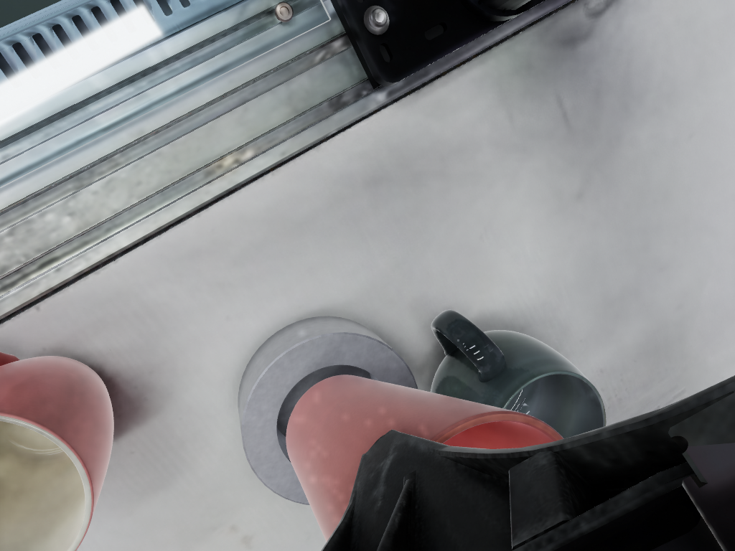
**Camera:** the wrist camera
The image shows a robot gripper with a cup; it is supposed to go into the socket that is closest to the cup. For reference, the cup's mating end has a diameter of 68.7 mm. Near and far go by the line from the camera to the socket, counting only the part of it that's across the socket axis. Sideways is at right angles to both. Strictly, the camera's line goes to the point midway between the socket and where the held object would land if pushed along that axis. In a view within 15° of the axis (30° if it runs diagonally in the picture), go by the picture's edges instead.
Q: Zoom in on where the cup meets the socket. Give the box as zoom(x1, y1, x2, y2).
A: zoom(210, 270, 480, 540)
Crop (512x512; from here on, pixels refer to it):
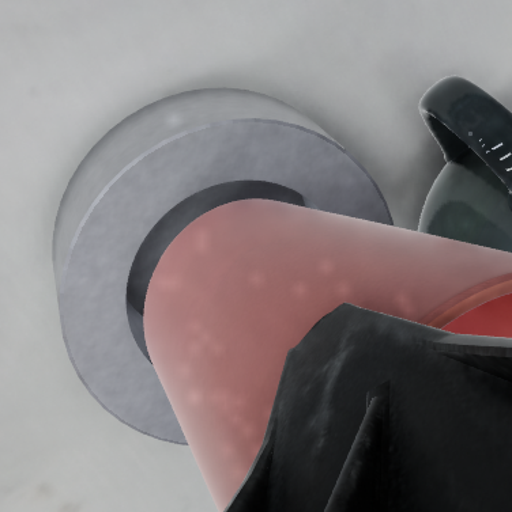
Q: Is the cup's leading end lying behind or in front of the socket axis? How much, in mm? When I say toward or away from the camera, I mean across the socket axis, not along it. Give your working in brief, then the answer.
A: Leading end at (243, 302), socket at (238, 287)
Gap along the axis ≈ 25.5 mm
Pushed straight in, it lands at (224, 265)
Its miss has a component of 25.7 px toward the viewer
Scale that way ≈ 2.83 px/mm
Offset = 25.7 / 2.83 = 9.1 mm
Final answer: 9.1 mm in front
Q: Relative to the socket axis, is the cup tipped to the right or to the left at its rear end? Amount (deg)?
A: 10° right
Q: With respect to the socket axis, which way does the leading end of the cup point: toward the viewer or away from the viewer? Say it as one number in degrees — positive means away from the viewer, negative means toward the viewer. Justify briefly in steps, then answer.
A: Leading end at (243, 302)
30 mm back along its center line: (286, 336)
If it were straight, that would be at (271, 354)
The difference has a component of 6.7 px toward the viewer
At about 3.35 px/mm, that's 6.7 / 3.35 = 2.0 mm
Its rear end leans asin(2.0 / 30) = 4° that way, so its leading end points away from the viewer
Final answer: 4
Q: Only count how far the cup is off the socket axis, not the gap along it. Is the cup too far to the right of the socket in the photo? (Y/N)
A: N
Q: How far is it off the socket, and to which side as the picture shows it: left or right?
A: 0.7 mm to the left
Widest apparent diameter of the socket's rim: 228 px
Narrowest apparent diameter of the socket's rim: 198 px
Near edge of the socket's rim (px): (189, 196)
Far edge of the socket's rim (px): (284, 371)
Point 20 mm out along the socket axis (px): (254, 316)
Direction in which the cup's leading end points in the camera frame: [-0.42, -0.02, 0.91]
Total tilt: 11°
